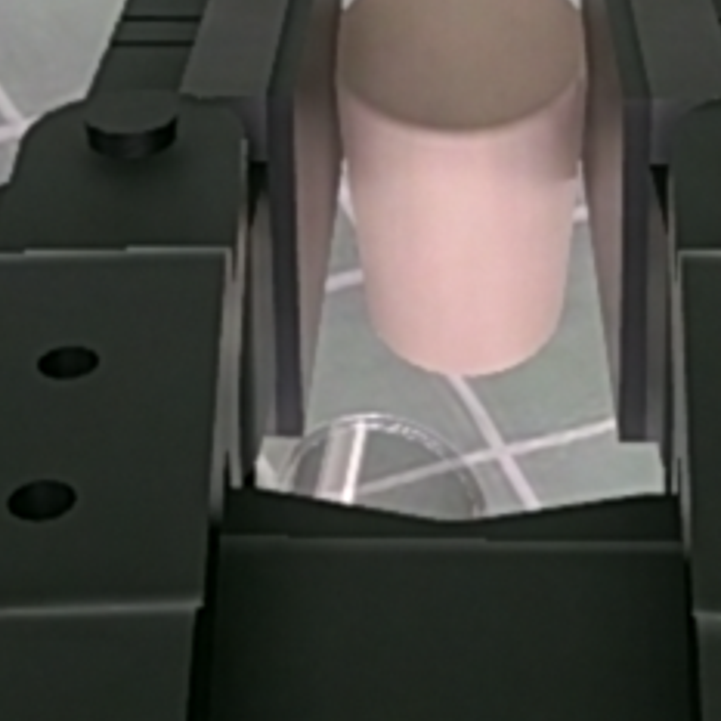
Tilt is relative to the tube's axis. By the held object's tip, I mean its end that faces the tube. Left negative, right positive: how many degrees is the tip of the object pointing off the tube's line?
10.8°
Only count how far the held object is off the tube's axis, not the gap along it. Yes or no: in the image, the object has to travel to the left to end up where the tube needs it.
Yes
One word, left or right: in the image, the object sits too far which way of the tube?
right
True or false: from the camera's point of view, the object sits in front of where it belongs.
True
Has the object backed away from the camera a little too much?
No
